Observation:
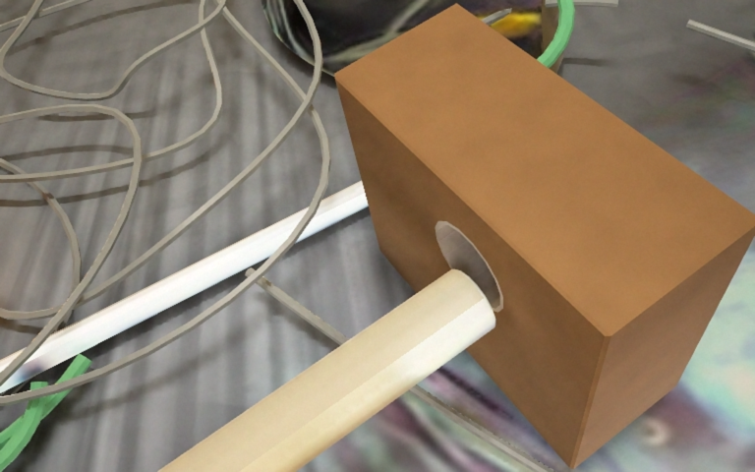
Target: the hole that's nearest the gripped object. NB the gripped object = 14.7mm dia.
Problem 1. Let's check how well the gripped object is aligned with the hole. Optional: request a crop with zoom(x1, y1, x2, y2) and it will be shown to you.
zoom(220, 82, 610, 472)
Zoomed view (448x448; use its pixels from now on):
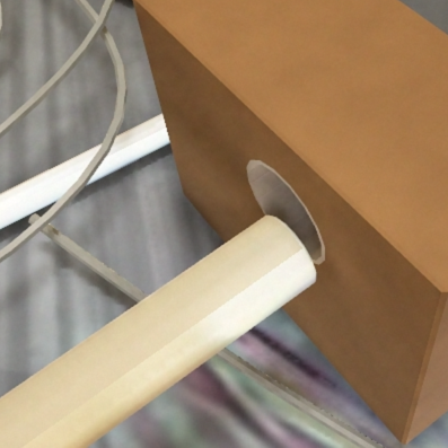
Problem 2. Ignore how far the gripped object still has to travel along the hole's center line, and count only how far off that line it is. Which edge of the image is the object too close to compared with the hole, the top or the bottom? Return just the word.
bottom
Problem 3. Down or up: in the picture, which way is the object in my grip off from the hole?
down
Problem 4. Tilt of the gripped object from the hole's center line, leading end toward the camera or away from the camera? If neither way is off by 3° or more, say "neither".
neither
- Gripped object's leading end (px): [291, 247]
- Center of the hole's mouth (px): [284, 212]
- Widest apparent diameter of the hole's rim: 115 px
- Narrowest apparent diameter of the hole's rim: 35 px
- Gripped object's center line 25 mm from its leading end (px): [179, 327]
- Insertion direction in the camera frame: [0.82, -0.53, 0.23]
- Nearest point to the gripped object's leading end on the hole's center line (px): [274, 219]
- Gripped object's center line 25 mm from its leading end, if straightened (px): [179, 326]
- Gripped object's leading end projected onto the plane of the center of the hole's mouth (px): [301, 240]
